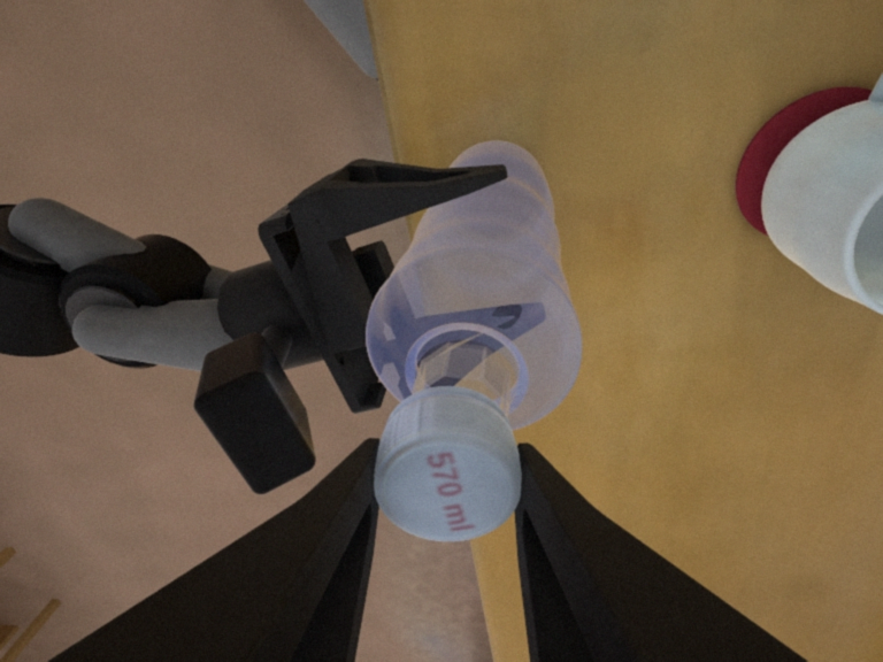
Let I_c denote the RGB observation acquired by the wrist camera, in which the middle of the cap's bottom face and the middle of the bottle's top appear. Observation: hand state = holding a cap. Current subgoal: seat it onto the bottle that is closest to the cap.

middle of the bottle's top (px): (459, 413)

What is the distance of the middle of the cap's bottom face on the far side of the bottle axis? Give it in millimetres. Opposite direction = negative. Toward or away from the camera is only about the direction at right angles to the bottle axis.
0
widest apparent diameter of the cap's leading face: 128 px
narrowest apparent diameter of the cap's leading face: 100 px
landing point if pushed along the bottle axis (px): (452, 413)

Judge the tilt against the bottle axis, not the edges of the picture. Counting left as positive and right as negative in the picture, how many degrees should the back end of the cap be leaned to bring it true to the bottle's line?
6°

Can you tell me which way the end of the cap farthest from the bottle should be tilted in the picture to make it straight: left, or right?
Left

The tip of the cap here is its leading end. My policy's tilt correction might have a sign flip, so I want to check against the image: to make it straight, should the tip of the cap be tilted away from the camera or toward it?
The tip should be tilted toward the camera.

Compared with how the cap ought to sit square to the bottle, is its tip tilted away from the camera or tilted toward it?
Away from the camera
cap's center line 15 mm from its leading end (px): (447, 481)
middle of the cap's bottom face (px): (448, 437)
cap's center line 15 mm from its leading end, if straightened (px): (439, 483)
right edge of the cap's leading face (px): (511, 444)
